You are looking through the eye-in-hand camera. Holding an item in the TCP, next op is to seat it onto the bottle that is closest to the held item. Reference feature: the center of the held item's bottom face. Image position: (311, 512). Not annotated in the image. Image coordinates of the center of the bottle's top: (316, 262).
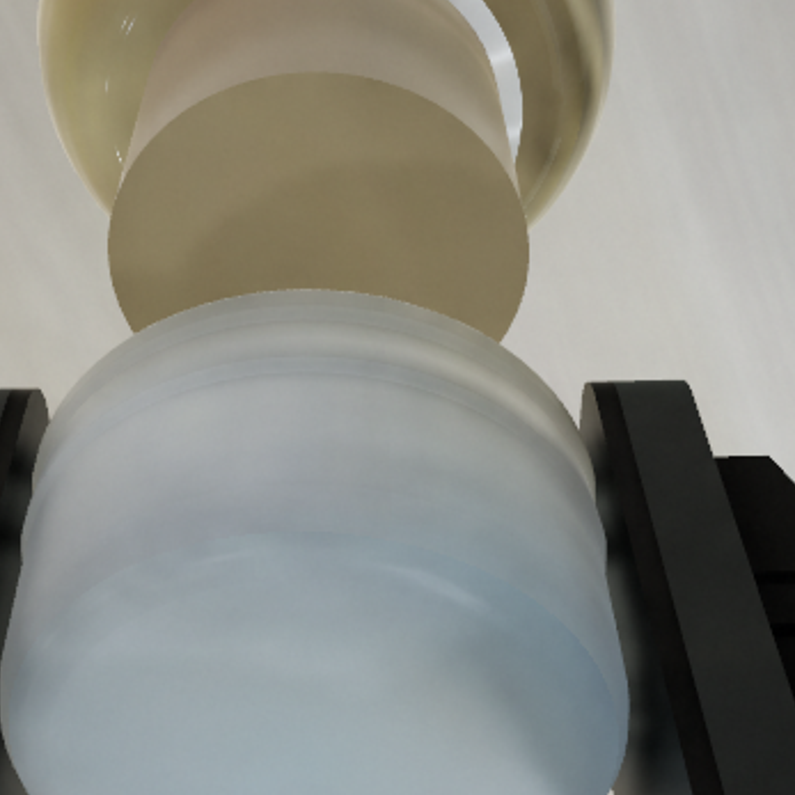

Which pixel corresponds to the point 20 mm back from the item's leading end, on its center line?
(309, 747)

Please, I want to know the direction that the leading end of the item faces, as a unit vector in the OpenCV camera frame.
[0.06, -0.51, 0.86]

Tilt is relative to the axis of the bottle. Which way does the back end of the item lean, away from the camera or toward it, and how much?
Away from the camera, 2.8 degrees.

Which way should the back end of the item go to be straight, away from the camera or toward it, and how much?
Toward the camera, 2.8 degrees.

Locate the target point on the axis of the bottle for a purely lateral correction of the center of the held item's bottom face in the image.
(311, 423)

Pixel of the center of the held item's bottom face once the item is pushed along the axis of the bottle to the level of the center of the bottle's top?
(316, 342)

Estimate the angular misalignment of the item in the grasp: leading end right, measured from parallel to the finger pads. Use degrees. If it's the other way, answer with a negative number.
-0.4

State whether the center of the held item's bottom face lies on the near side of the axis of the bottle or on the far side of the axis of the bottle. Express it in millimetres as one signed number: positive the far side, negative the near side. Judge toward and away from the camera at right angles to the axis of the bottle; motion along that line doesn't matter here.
8.2

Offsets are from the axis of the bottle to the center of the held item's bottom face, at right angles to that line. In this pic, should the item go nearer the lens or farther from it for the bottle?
Nearer
